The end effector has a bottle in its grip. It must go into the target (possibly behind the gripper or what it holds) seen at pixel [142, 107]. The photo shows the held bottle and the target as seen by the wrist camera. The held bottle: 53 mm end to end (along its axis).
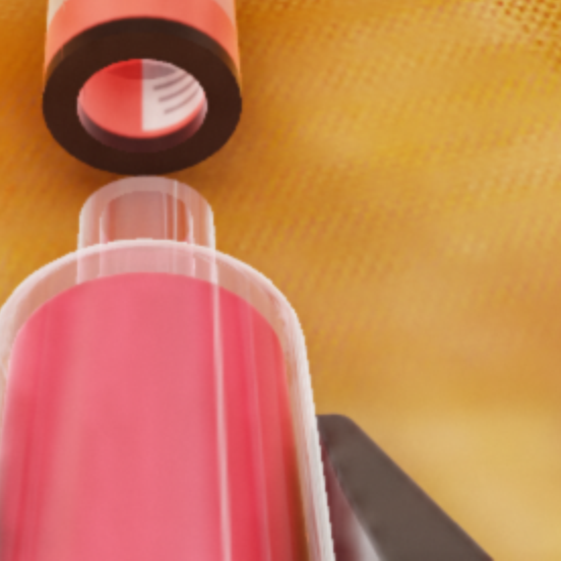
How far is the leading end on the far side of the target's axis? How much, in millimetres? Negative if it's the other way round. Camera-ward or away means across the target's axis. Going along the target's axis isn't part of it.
-1.6
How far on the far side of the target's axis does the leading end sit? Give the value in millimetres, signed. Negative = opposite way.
-1.6
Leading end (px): x=146, y=222
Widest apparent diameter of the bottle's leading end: 134 px
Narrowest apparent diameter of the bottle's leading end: 89 px
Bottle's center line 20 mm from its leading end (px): x=146, y=397
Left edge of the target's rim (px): x=76, y=108
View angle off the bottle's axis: 48.5 degrees
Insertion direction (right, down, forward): [0.01, -0.67, 0.74]
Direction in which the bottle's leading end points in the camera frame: [0.01, -0.67, 0.74]
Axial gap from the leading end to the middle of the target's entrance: 17.7 mm
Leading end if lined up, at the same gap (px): x=142, y=232
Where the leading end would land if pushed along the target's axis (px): x=145, y=97
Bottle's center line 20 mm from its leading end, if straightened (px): x=147, y=397
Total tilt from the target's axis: 0.3 degrees
